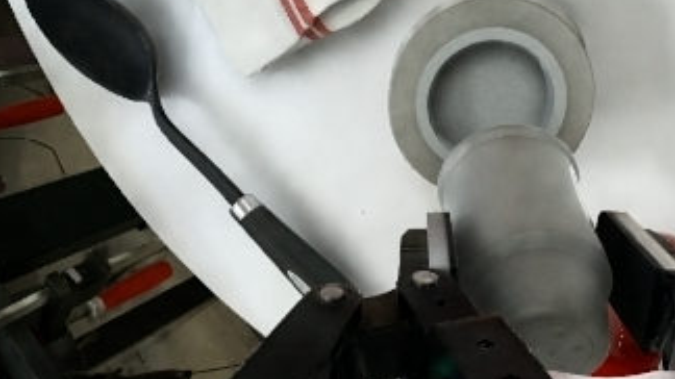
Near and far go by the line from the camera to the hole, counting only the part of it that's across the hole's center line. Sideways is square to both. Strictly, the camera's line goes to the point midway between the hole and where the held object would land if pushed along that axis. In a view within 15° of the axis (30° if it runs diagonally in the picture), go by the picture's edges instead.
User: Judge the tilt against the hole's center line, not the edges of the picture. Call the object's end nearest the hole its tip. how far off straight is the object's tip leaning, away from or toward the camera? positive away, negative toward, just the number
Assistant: -10°

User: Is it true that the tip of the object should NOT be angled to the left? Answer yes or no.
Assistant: no

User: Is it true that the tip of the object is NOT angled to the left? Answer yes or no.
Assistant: yes

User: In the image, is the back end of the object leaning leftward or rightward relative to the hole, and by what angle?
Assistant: Leftward, 6°

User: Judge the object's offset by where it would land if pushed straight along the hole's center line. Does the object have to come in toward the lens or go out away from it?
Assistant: in

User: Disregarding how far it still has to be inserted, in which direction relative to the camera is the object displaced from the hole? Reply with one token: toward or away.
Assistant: away
